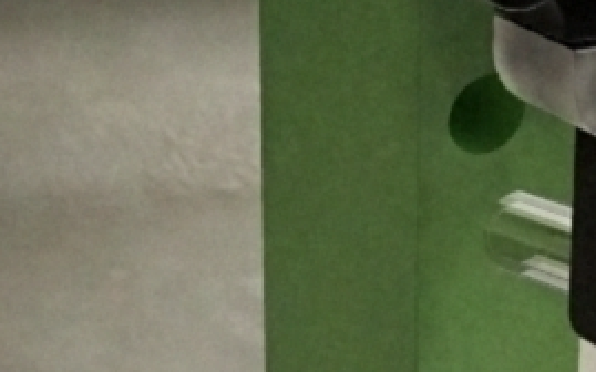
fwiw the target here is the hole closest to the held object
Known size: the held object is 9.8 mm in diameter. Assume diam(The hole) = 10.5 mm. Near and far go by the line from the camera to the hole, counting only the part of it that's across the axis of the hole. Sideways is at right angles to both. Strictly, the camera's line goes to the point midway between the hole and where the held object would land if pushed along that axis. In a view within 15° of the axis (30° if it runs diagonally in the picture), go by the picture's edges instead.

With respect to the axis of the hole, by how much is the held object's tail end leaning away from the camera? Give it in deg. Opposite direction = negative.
-11
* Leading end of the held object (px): (519, 231)
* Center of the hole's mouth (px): (486, 114)
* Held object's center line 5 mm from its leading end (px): (540, 239)
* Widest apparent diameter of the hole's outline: 87 px
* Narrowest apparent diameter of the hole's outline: 68 px
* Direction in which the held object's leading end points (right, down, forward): [-0.49, -0.22, 0.84]
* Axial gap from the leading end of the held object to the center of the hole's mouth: 15.2 mm
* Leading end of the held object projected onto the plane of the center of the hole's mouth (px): (457, 178)
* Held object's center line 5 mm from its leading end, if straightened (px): (540, 250)
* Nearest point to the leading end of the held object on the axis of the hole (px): (549, 166)
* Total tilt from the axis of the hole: 15°
